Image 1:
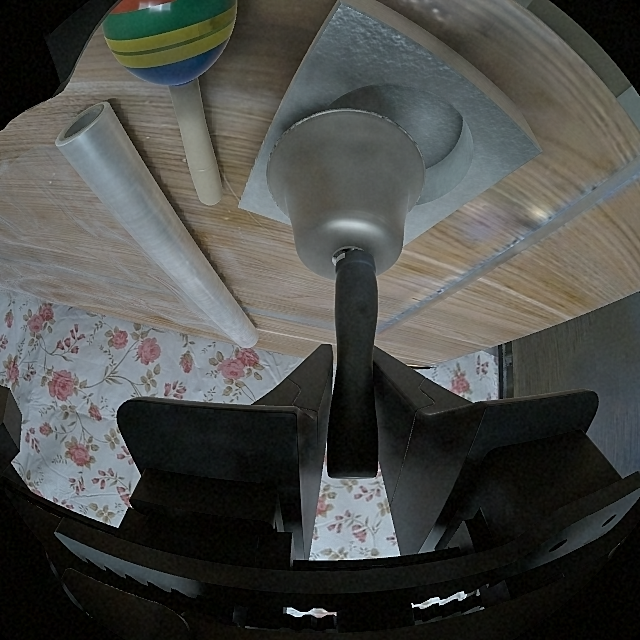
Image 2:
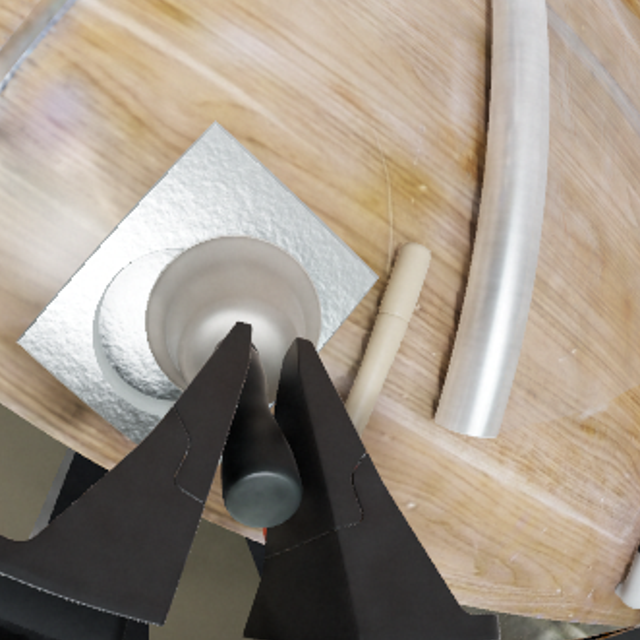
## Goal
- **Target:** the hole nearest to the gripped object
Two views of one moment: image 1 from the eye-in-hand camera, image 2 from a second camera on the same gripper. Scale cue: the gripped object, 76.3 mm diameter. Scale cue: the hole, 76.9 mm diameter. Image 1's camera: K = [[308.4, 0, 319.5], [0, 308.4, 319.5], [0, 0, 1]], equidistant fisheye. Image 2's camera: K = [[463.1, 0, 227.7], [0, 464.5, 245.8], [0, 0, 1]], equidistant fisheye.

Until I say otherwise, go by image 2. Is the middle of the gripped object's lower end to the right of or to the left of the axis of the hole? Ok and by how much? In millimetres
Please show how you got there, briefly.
Leading end at (233, 323), hole at (179, 335)
Gap along the axis ≈ 8.3 mm
Pushed straight in, it lands at (230, 320)
Its miss has a component of 51.8 px to the right
Scale that way ≈ 2.25 px/mm
Offset = 51.8 / 2.25 = 23.0 mm
Answer: 23.0 mm right

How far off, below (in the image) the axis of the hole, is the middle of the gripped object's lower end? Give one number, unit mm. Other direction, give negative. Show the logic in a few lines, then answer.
Leading end at (233, 323), hole at (179, 335)
Gap along the axis ≈ 8.3 mm
Pushed straight in, it lands at (230, 320)
Its miss has a component of 13.8 px toward the top of the picture
Scale that way ≈ 2.24 px/mm
Offset = 13.8 / 2.24 = 6.2 mm
Answer: -6.2

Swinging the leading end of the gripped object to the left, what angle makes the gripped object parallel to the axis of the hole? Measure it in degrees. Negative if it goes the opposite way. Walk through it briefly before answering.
Leading end at (233, 323)
50 mm back along its center line: (240, 360)
If it were straight, that would be at (260, 342)
The difference has a component of 19.8 px to the left
At about 3.04 px/mm, that's 19.8 / 3.04 = 6.5 mm
Its tail end leans asin(6.5 / 50) = 7° that way, so its leading end points to the right
Answer: 7

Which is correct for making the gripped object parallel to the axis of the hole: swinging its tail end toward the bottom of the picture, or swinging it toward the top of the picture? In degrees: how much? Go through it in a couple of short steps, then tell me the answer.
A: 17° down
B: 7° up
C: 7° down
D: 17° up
Leading end at (233, 323)
50 mm back along its center line: (240, 360)
If it were straight, that would be at (260, 342)
The difference has a component of 17.5 px toward the bottom of the picture
At about 3.03 px/mm, that's 17.5 / 3.03 = 5.8 mm
Its tail end leans asin(5.8 / 50) = 7° that way, so its leading end points toward the top of the picture
Answer: B
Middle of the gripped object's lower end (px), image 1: (346, 179)
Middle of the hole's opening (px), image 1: (392, 154)
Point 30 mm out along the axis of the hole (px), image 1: (393, 199)
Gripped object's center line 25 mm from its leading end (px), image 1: (348, 213)
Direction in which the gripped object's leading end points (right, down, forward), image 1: [0.03, -0.88, 0.48]
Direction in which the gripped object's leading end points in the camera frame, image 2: [-0.03, -0.08, 1.00]
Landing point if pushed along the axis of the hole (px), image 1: (347, 168)
